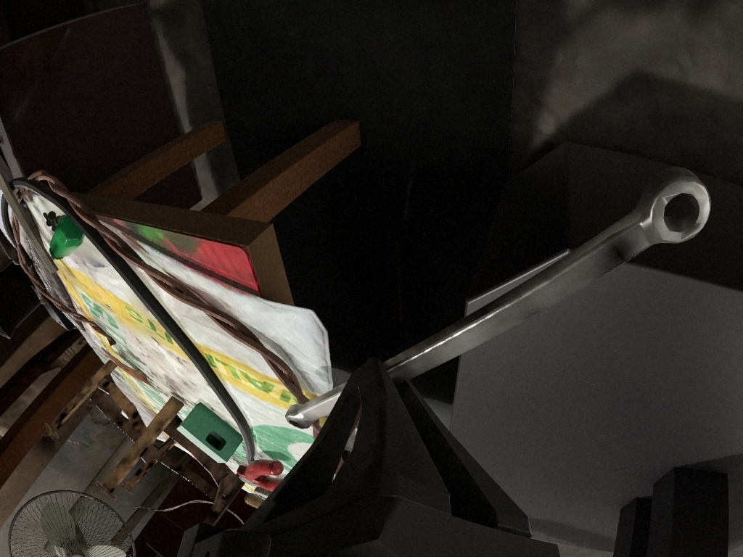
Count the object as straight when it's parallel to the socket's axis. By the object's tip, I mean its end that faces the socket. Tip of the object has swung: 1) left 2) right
1
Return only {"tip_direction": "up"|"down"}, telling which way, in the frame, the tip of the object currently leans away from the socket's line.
{"tip_direction": "down"}
